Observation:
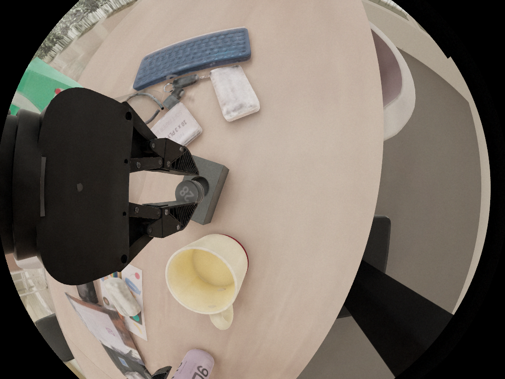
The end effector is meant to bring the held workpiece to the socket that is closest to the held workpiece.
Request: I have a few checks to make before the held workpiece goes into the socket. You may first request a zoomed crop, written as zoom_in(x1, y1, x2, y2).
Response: zoom_in(160, 140, 260, 240)
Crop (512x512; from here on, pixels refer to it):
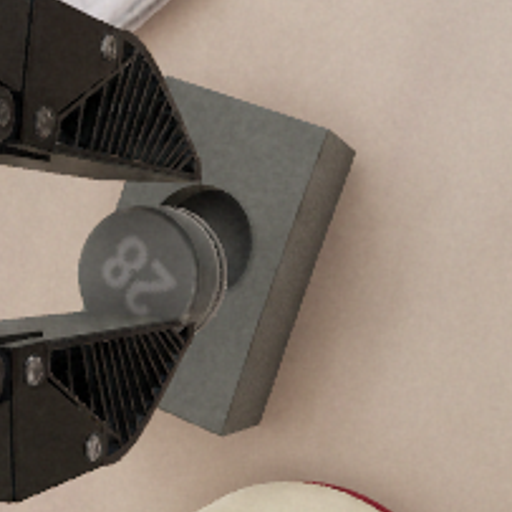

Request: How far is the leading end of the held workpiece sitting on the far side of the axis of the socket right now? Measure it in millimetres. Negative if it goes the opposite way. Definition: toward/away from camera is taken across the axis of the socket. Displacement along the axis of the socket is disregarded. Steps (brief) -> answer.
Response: Leading end at [166, 273], socket at [197, 242]
Gap along the axis ≈ 42.0 mm
Pushed straight in, it lands at [229, 282]
Its miss has a component of 38.2 px to the near side
Scale that way ≈ 3.33 px/mm
Offset = 38.2 / 3.33 = 11.5 mm
Answer: -11.5

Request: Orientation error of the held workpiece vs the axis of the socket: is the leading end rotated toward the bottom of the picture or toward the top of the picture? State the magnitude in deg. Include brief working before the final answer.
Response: Leading end at [166, 273]
10 mm back along its center line: [148, 274]
If it were straight, that would be at [147, 271]
The difference has a component of 3.2 px toward the bottom of the picture
At about 4.58 px/mm, that's 3.2 / 4.58 = 0.7 mm
Its back end leans asin(0.7 / 10) = 4° that way, so its leading end points toward the top of the picture
Answer: Up, 4 deg

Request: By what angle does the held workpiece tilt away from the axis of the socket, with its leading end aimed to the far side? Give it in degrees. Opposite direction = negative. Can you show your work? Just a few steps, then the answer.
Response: If it were straight, the held workpiece would be seen about 25° from end-on
It's seen about 24° from end-on
Its back end leans 25 - 24 = 1° to the near side, so its leading end points to the far side
Answer: 1
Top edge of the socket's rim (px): [208, 185]
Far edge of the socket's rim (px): [146, 233]
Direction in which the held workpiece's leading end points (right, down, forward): [0.07, 0.00, 1.00]
